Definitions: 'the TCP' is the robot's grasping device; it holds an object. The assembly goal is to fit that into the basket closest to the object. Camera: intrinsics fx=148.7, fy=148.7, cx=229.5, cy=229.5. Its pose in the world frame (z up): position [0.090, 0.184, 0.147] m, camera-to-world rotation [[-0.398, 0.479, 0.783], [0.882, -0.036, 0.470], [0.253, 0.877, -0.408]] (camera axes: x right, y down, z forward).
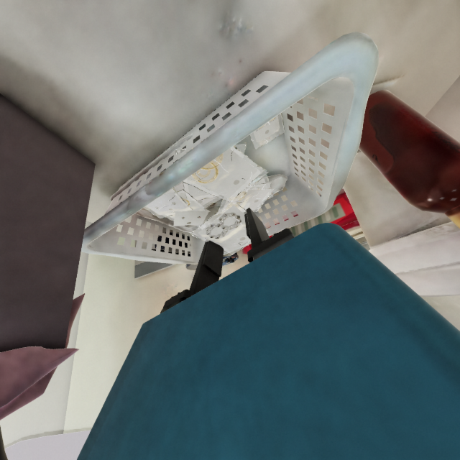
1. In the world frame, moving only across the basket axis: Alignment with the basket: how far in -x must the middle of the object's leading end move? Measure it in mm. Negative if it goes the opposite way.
-9.4
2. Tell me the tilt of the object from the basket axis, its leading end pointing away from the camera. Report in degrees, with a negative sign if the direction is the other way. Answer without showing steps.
17
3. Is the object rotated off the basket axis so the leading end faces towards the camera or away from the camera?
Away
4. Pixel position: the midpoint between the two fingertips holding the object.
[233, 232]
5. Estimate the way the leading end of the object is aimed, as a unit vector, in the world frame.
[0.24, 0.16, -0.96]
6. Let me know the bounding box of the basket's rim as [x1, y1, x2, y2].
[80, 54, 365, 263]
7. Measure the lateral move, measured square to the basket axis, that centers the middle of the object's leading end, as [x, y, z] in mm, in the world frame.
[9.4, 2.9, 0.0]
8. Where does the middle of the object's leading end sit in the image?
[233, 232]
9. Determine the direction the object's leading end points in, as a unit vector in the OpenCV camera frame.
[-0.20, -0.73, 0.65]
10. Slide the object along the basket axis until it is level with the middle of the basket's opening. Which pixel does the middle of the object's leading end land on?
[230, 222]
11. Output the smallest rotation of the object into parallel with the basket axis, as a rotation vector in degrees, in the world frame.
[-9, 14, 0]
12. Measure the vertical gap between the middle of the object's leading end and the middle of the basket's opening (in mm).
13.5
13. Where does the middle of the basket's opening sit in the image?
[229, 226]
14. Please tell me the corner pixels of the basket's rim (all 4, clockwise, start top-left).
[80, 249], [365, 54], [325, 211], [200, 263]
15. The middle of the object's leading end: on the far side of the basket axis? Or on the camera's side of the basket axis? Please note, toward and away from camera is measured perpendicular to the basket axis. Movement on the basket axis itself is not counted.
Camera's side
